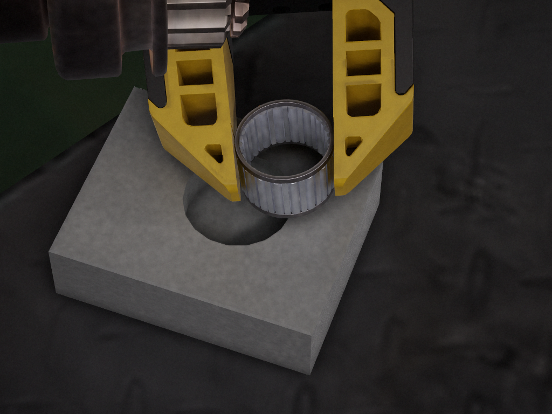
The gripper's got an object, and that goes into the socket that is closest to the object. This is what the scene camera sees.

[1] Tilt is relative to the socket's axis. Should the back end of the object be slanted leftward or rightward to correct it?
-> It should be slanted rightward.
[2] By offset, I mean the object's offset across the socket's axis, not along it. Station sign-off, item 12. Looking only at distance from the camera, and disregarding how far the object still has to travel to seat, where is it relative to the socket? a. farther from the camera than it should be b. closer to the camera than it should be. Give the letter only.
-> a
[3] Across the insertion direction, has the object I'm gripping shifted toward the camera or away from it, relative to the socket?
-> It has shifted away from the camera.
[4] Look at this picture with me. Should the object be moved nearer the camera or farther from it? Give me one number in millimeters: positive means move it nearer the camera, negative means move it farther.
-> +5.9 mm
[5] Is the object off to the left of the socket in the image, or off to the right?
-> It's off to the right.
